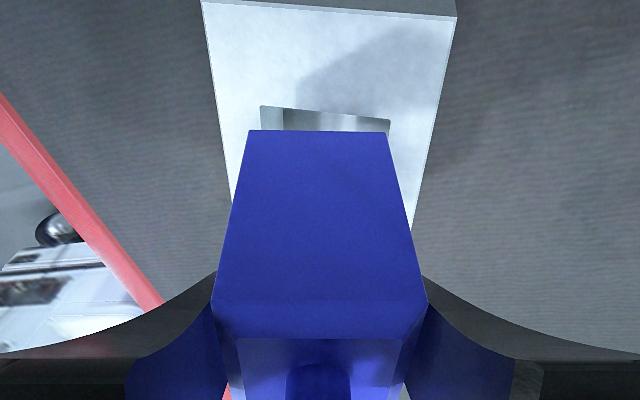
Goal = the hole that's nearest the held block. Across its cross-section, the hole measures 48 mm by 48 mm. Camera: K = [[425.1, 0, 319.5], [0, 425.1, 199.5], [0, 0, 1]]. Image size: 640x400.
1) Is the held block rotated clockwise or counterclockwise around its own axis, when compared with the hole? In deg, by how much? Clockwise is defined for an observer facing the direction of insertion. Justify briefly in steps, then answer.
Across its leading end, its midline runs from [254, 181] to [376, 183]
Matched to the hole, that would run from [254, 181] to [376, 182]
So it's rolled about 1° clockwise
=> clockwise, 1°

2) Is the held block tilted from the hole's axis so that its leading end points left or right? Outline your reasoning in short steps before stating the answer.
Leading end at [316, 182]
50 mm back along its center line: [317, 292]
If it were straight, that would be at [280, 290]
The difference has a component of 35.1 px right
At about 3.6 px/mm, that's 35.1 / 3.6 = 9.8 mm
Its back end leans asin(9.8 / 50) = 11° that way, so its leading end points left
=> left

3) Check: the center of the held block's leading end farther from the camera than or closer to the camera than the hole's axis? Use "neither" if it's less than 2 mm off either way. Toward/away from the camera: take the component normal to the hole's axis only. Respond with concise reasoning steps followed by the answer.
Leading end at [316, 182], hole at [322, 166]
Gap along the axis ≈ 13.5 mm
Pushed straight in, it lands at [322, 161]
Its miss has a component of 5.1 px closer to the camera
Scale that way ≈ 2.04 px/mm
Offset = 5.1 / 2.04 = 2.5 mm
=> closer

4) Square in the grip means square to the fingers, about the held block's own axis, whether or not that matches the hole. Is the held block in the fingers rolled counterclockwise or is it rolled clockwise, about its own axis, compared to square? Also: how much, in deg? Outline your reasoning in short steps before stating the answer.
Across its leading end, its midline runs from [254, 181] to [376, 183]
Square in the fingers, that would run from [254, 181] to [376, 183]
So it's rolled about 0°
=> 0°

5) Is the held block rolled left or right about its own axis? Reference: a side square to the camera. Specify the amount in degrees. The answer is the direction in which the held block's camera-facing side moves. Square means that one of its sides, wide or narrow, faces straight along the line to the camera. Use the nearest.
right, 2°

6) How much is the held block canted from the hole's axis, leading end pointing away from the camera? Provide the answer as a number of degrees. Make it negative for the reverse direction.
3

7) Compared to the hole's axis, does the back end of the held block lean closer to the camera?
yes

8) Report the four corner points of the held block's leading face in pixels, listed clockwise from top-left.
[250, 127], [384, 130], [370, 226], [258, 225]

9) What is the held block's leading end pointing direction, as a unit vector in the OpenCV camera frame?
[-0.01, -0.65, 0.76]

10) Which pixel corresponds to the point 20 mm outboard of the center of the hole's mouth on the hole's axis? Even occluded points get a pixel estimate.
[312, 198]

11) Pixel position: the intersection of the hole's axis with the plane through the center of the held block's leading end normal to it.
[315, 187]
